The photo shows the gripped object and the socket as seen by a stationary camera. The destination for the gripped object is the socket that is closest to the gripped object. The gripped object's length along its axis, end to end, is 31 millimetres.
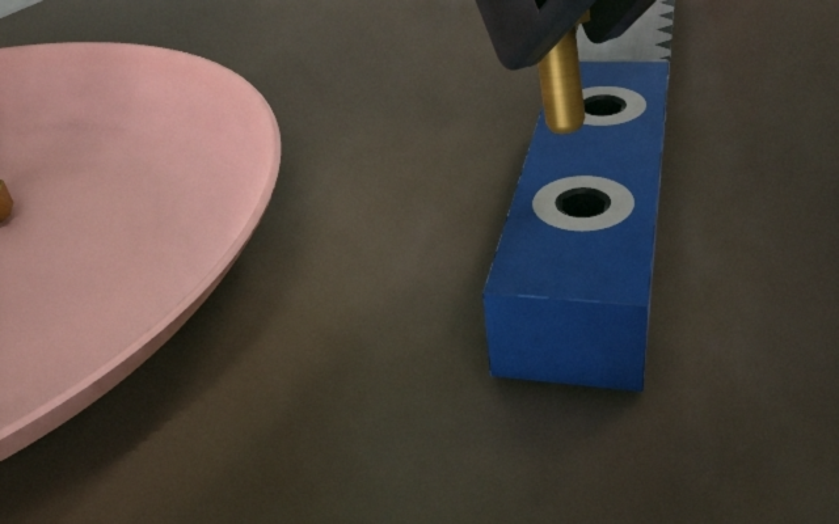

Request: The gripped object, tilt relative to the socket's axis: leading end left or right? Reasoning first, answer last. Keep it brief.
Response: Leading end at [566, 129]
10 mm back along its center line: [560, 81]
If it were straight, that would be at [566, 84]
The difference has a component of 5.5 px left
At about 5.13 px/mm, that's 5.5 / 5.13 = 1.1 mm
Its rear end leans asin(1.1 / 10) = 6° that way, so its leading end points right
=> right
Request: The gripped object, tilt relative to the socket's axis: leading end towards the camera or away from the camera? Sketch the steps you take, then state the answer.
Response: If it were straight, the gripped object would be seen about 61° from end-on
It's seen about 72° from end-on
Its rear end leans 72 - 61 = 11° away from the camera, so its leading end points towards the camera
=> towards
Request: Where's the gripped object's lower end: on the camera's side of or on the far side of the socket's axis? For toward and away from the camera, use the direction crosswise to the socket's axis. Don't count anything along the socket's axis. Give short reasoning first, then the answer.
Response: Leading end at [566, 129], socket at [582, 202]
Gap along the axis ≈ 15.2 mm
Pushed straight in, it lands at [567, 192]
Its miss has a component of 10.5 px away from the camera
Scale that way ≈ 2.58 px/mm
Offset = 10.5 / 2.58 = 4.1 mm
=> far side
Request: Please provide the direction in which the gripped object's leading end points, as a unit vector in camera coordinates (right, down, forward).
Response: [0.19, 0.89, 0.42]
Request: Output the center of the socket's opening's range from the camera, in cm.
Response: 18.3 cm
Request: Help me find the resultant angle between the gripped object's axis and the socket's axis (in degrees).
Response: 12°
